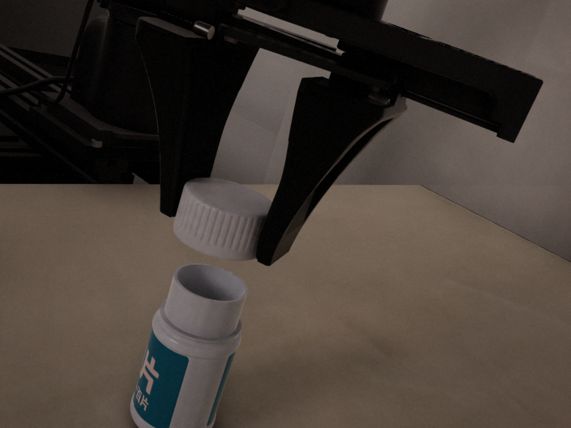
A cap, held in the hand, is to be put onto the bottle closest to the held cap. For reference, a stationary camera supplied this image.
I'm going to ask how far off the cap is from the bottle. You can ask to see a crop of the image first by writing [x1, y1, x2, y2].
[100, 130, 310, 340]
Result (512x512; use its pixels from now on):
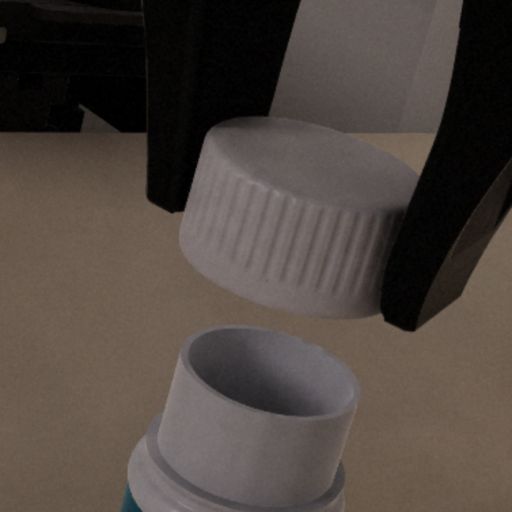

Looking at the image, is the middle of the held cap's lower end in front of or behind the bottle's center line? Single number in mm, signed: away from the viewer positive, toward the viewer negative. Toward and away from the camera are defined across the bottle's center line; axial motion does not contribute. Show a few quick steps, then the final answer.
Bottom at (290, 264), bottle at (271, 370)
Gap along the axis ≈ 22.5 mm
Pushed straight on, it lands at (254, 387)
Its miss has a component of 21.2 px toward the viewer
Scale that way ≈ 2.84 px/mm
Offset = 21.2 / 2.84 = 7.5 mm
Answer: -7.5
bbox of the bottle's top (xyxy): [180, 324, 361, 420]
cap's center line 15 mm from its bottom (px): (315, 178)
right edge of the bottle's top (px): (361, 395)
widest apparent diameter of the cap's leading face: 229 px
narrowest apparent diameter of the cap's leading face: 91 px
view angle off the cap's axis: 67 degrees
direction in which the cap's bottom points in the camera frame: [-0.30, 0.90, 0.33]
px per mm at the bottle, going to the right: 6.0
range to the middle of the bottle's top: 24.4 cm
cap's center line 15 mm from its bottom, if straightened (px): (315, 177)
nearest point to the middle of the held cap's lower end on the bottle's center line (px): (307, 250)
